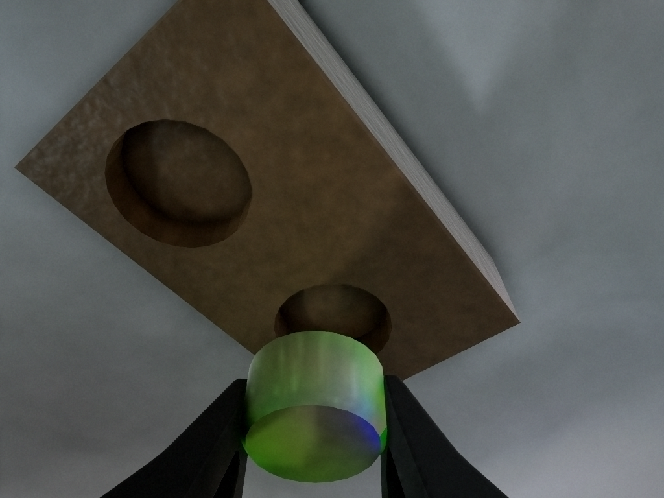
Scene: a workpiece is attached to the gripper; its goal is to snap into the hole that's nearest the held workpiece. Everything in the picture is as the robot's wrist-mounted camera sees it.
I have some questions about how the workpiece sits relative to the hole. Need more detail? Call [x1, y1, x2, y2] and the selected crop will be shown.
[180, 140, 510, 470]
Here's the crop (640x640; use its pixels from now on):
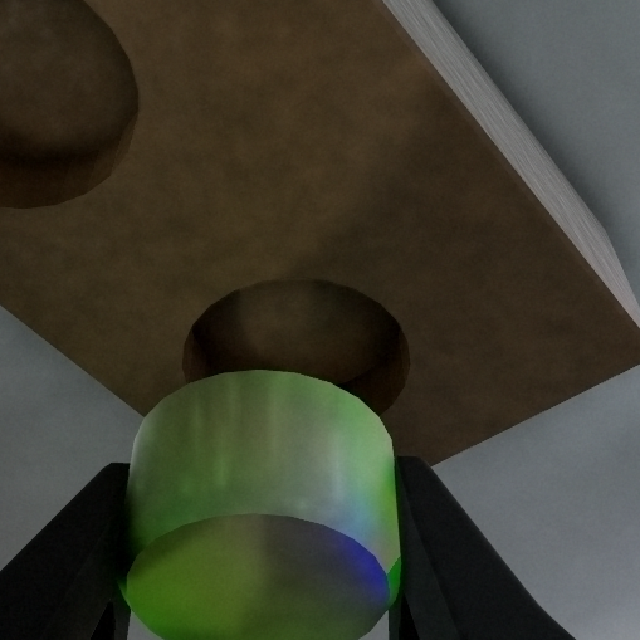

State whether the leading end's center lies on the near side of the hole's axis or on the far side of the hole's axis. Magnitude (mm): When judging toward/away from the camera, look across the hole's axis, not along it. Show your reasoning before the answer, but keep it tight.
Leading end at (263, 462), hole at (296, 365)
Gap along the axis ≈ 20.0 mm
Pushed straight in, it lands at (267, 342)
Its miss has a component of 22.6 px to the near side
Scale that way ≈ 5.4 px/mm
Offset = 22.6 / 5.4 = 4.2 mm
Answer: Near side, 4.2 mm

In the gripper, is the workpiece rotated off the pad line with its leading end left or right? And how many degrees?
Left, 1°

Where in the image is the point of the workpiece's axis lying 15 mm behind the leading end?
(258, 577)

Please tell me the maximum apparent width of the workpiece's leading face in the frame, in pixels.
261 px

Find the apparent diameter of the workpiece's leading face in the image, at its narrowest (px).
170 px

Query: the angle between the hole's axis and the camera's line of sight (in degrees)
45°

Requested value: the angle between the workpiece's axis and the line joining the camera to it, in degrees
51°

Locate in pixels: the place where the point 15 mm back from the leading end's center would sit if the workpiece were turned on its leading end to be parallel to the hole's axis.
(260, 576)
